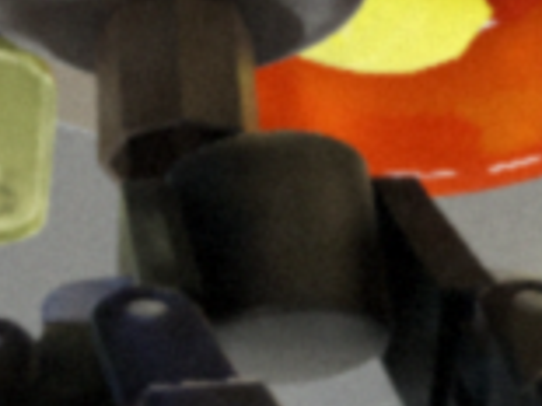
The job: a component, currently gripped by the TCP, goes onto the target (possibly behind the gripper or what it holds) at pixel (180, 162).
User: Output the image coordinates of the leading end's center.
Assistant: (262, 184)

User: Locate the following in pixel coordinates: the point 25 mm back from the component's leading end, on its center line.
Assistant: (280, 343)

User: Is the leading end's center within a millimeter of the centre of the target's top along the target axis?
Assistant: no

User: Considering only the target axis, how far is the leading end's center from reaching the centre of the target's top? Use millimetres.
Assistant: 7.8 mm

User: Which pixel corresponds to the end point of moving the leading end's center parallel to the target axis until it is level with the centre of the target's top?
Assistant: (257, 138)

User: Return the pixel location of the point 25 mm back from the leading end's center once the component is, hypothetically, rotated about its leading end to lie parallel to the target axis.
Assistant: (277, 344)

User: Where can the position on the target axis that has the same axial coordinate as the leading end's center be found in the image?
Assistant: (182, 207)

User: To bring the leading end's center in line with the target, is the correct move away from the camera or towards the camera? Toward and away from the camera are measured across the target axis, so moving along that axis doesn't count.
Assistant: away

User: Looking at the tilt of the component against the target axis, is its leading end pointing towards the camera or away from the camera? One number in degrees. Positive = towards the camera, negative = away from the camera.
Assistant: 0
